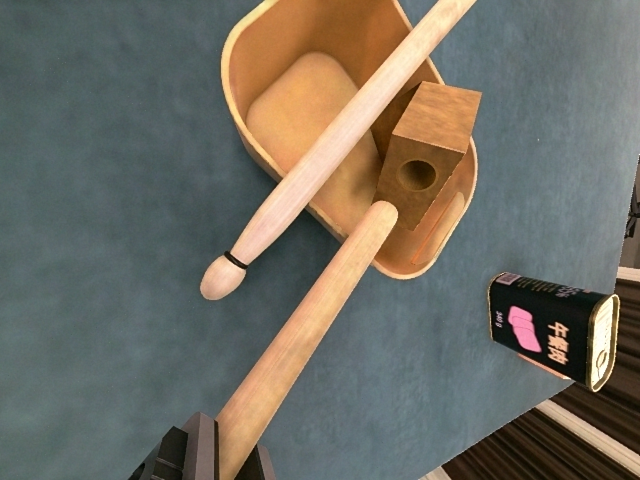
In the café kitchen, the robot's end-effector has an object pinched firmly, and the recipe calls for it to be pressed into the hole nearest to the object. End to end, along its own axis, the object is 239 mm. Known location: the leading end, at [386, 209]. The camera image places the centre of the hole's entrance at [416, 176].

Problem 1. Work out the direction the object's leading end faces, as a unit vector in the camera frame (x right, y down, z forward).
[0.57, -0.70, 0.42]
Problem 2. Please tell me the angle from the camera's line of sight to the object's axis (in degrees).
48
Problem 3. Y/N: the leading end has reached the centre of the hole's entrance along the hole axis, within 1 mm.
no
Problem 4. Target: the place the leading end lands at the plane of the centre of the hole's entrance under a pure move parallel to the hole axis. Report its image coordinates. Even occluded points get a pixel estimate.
[393, 193]
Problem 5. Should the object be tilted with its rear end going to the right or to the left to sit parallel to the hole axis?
right
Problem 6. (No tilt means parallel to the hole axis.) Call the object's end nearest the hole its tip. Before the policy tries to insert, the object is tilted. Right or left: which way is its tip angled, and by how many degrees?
Right, 7 degrees
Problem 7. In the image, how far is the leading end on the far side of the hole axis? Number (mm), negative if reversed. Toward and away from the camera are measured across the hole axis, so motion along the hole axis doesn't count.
15.3
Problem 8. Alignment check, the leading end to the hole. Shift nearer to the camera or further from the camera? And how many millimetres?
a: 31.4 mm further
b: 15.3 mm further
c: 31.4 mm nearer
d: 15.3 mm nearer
d
